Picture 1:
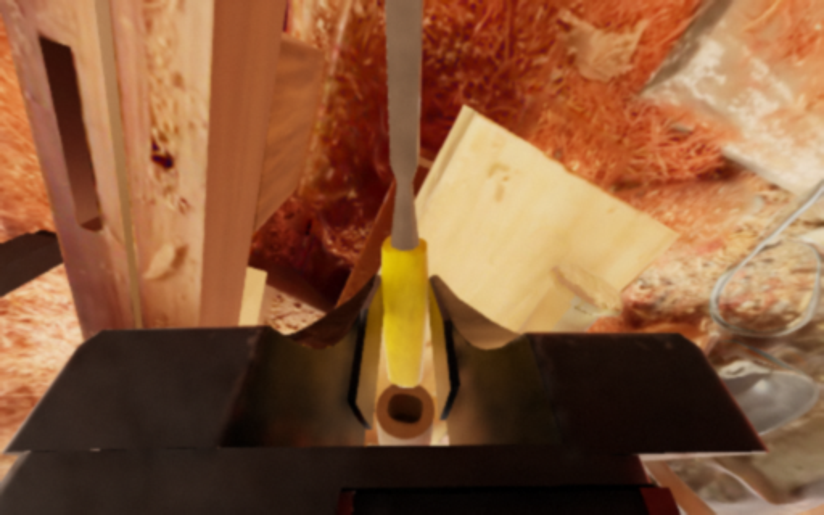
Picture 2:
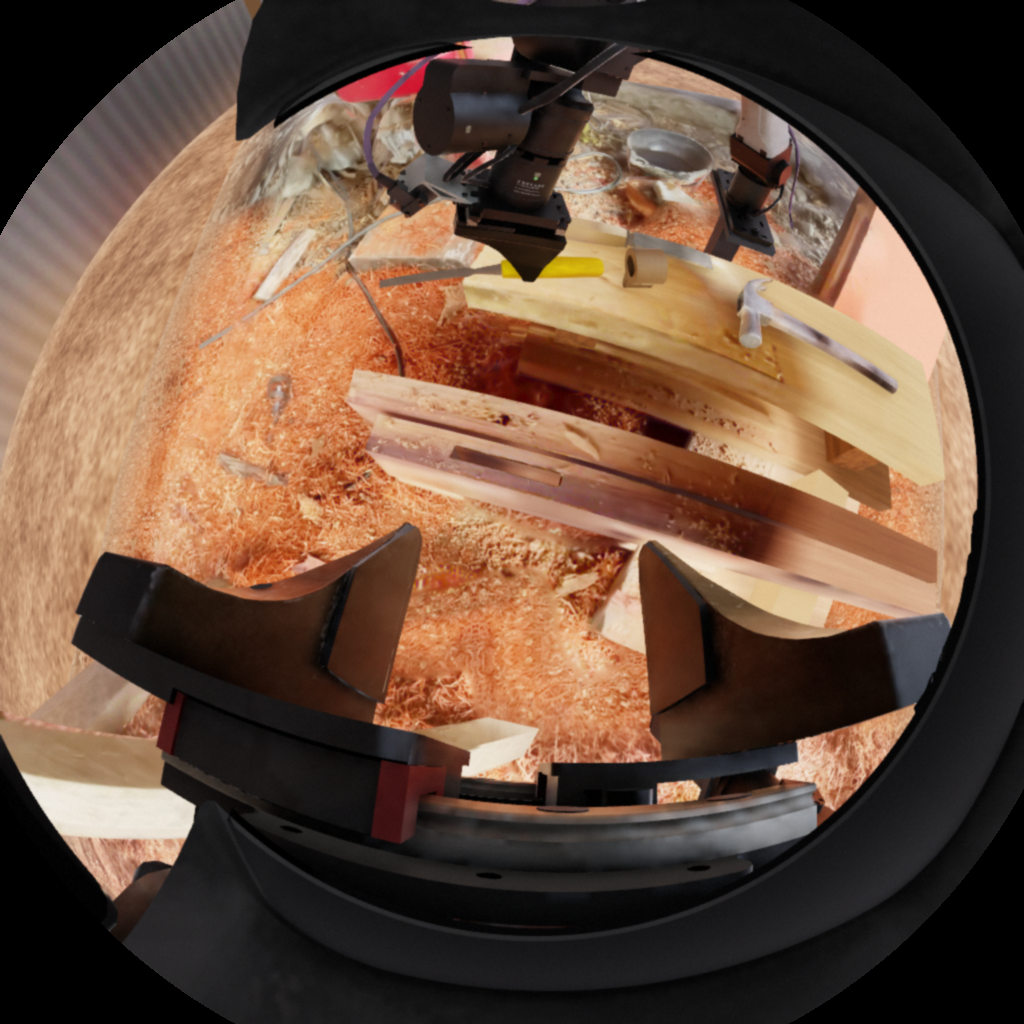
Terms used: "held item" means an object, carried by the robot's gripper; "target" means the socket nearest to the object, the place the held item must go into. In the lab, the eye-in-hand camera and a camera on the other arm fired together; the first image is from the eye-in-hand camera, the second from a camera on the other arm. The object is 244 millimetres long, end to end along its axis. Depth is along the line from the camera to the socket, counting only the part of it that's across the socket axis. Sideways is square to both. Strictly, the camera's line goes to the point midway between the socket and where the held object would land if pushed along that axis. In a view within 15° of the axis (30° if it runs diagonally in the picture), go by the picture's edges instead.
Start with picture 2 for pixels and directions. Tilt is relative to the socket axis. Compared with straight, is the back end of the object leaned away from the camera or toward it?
Toward the camera

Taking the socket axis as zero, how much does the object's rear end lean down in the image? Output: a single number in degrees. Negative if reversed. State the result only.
-2.9

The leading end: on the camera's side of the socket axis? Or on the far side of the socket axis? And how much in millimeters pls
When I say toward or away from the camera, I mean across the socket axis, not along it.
Far side, 2 mm

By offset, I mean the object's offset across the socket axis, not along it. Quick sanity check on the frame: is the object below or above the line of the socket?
Below

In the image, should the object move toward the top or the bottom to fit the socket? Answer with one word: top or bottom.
top
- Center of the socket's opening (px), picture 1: x=405, y=407
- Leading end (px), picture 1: x=405, y=378
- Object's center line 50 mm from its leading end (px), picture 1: x=405, y=332
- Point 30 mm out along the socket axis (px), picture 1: x=405, y=383
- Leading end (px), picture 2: x=602, y=267
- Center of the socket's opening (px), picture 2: x=630, y=266
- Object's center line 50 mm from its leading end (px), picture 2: x=558, y=267
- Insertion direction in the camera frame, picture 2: [0.99, -0.12, -0.02]
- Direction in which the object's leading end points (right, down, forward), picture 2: [0.99, -0.11, 0.06]
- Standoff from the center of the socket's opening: 33 mm
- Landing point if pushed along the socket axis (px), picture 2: x=630, y=267
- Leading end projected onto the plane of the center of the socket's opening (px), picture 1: x=405, y=404

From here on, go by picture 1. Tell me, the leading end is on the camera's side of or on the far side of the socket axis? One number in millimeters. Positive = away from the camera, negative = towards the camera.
2

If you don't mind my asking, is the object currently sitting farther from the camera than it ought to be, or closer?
farther

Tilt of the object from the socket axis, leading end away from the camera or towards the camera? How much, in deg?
Away, 4.3 degrees
